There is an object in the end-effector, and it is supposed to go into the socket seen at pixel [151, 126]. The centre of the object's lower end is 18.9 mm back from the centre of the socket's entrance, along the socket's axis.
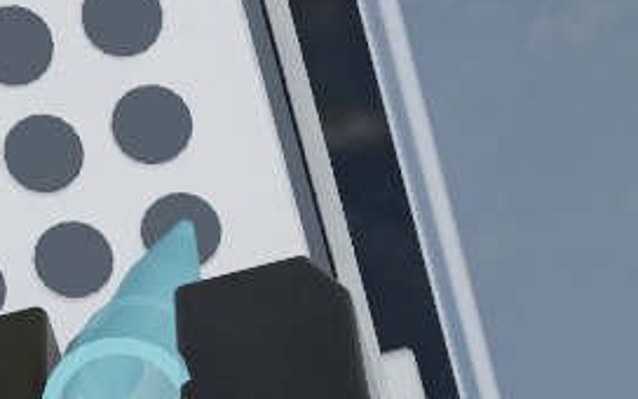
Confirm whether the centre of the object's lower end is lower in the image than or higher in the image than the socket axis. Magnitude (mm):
lower, 6.6 mm
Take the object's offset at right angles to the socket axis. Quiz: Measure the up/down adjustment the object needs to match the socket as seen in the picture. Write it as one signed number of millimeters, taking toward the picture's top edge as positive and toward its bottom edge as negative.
+6.6 mm
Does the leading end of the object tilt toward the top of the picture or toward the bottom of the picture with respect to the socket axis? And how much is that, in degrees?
down, 1°
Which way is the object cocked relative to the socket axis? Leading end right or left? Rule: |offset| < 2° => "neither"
neither
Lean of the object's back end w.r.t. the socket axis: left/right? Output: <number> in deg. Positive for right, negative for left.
-1
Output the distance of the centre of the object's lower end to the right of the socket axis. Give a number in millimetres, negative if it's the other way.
3.7
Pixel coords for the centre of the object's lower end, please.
(184, 229)
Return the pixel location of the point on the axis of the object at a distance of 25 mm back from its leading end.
(166, 279)
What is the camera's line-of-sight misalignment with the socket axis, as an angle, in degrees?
7°
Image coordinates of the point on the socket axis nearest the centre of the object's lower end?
(141, 152)
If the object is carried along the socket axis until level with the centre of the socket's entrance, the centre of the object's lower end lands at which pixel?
(190, 196)
